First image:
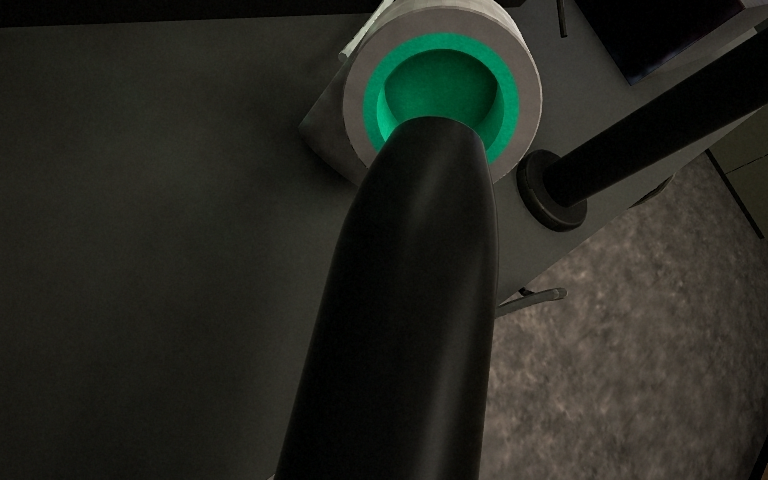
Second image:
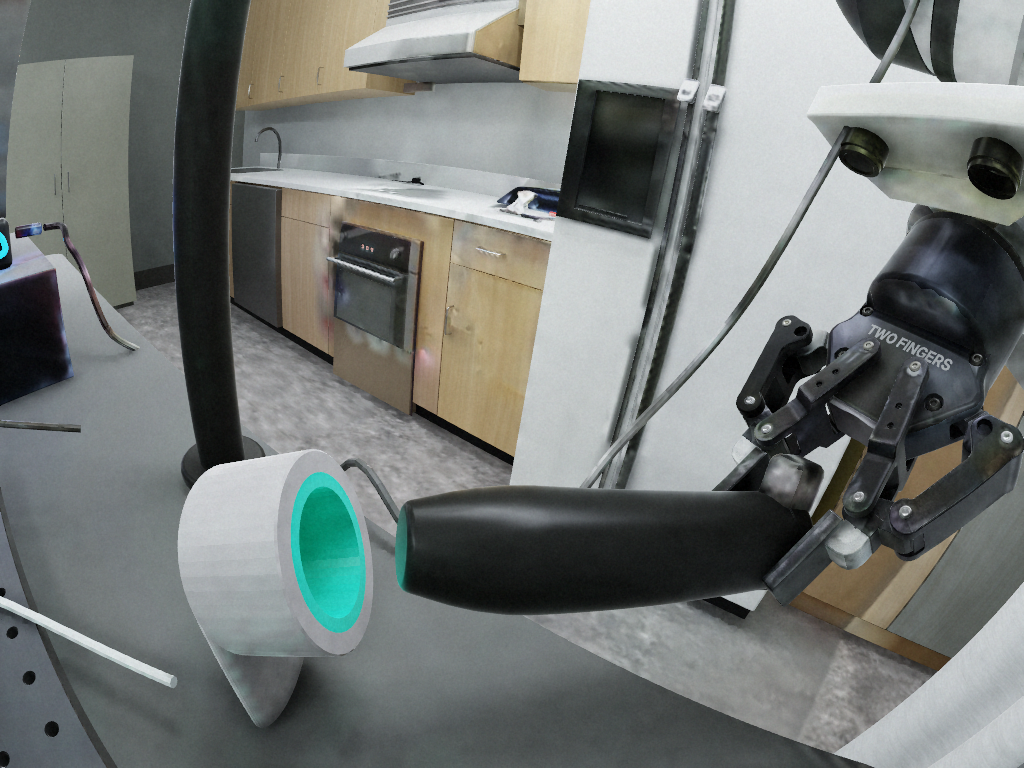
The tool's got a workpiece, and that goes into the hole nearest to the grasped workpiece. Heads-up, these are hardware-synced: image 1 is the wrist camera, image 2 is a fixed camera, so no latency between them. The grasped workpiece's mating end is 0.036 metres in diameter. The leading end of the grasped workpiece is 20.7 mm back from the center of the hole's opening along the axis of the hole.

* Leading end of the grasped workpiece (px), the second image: (400, 545)
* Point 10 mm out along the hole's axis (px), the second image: (364, 548)
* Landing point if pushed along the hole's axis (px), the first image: (438, 113)
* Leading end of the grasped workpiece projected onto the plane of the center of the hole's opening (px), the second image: (332, 553)

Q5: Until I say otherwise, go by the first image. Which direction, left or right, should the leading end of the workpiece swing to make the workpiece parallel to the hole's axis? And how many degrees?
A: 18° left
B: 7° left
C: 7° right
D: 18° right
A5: B

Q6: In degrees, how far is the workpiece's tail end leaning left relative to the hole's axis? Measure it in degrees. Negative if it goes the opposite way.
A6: 7
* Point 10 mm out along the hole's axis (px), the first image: (439, 127)

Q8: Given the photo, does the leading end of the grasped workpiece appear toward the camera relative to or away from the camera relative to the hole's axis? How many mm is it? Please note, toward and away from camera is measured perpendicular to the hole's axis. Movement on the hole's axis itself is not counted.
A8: 0.2 mm toward
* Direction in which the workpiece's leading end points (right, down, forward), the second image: [-0.93, -0.13, -0.33]
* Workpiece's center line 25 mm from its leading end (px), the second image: (488, 549)
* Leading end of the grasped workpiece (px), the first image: (437, 143)
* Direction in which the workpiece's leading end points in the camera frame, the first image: [0.19, -0.89, 0.41]
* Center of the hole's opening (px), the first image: (439, 114)
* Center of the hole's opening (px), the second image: (333, 552)

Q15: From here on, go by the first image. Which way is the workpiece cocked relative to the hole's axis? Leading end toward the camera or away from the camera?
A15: Toward

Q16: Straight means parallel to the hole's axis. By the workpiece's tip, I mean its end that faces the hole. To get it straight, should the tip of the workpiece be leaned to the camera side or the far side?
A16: Lean it 28° to the far side.
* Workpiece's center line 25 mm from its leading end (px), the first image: (422, 226)

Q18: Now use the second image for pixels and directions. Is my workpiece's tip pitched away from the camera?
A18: No.

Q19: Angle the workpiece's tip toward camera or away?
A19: away
